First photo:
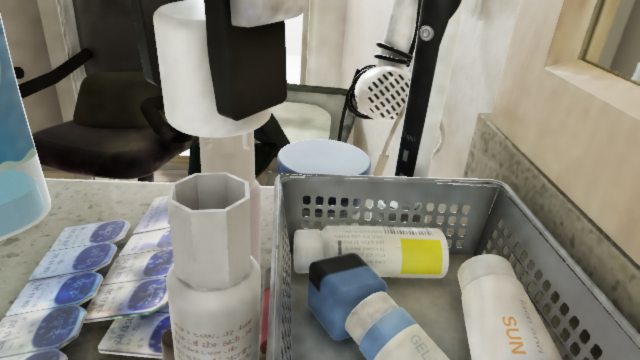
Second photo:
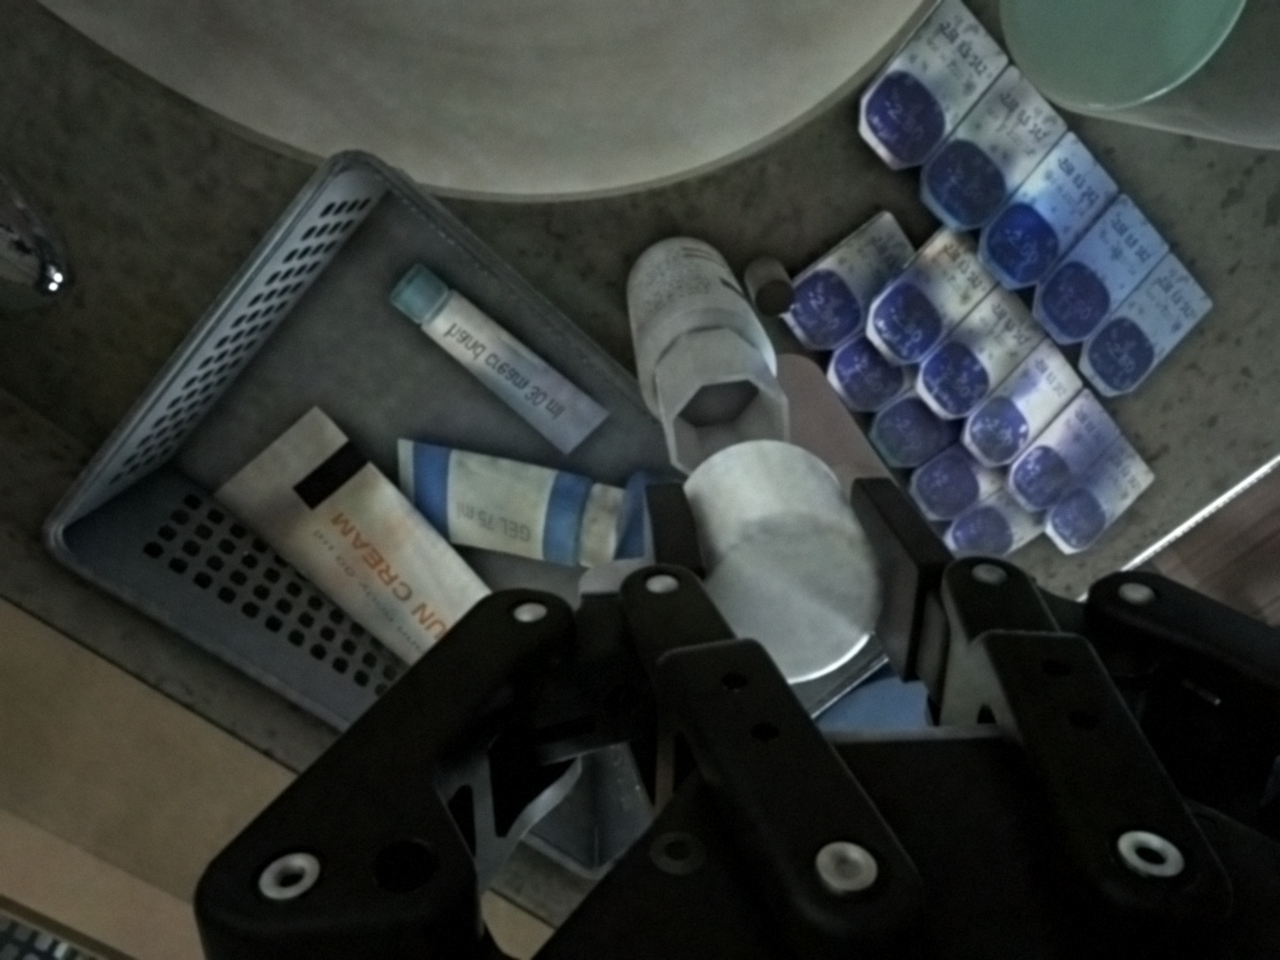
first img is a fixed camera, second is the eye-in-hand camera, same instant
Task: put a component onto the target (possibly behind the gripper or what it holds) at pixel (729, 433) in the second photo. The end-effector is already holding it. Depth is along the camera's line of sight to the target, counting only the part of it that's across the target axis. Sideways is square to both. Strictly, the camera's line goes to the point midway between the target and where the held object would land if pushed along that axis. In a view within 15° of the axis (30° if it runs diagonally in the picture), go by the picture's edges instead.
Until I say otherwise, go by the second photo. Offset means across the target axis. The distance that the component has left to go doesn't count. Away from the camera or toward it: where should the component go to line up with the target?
Toward it
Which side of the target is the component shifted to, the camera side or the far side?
The far side, 7.8 mm.
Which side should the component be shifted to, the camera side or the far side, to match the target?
The camera side, 7.8 mm.
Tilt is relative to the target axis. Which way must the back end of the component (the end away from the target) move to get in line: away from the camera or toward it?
Away from the camera
